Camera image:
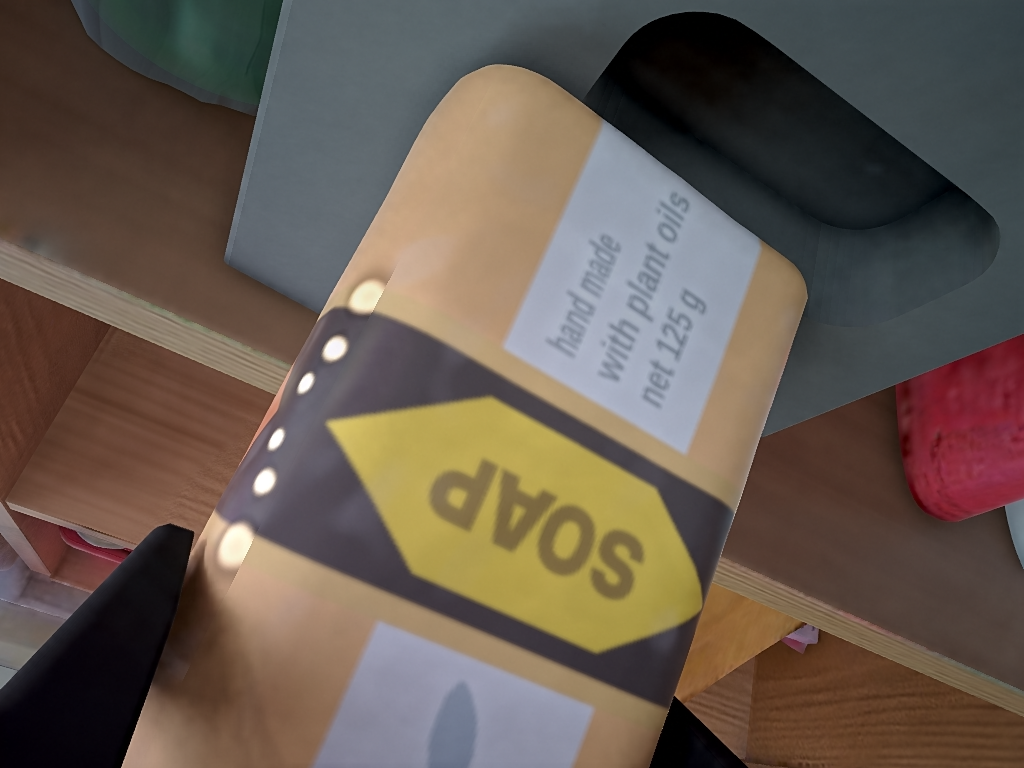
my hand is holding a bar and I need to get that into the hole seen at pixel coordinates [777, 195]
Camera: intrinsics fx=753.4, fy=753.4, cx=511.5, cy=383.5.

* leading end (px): (626, 197)
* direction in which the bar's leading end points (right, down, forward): [0.39, -0.88, 0.25]
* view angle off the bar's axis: 60°
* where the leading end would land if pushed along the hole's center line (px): (637, 164)
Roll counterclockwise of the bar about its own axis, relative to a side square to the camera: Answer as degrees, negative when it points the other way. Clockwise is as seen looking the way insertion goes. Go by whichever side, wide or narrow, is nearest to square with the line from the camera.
-23
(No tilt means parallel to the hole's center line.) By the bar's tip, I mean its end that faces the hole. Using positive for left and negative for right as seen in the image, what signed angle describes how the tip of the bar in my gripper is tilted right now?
-6°
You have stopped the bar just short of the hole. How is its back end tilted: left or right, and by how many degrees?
Left, 6°
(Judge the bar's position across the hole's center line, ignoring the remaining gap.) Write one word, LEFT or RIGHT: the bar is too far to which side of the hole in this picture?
LEFT
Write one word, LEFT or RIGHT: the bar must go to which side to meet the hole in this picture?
RIGHT
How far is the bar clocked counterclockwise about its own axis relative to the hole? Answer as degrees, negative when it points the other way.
-6
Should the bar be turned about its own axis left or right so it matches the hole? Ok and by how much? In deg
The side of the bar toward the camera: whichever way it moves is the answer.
6° left
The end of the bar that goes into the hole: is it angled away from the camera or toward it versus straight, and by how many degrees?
Toward the camera, 14°
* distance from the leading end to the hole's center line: 0.019 m
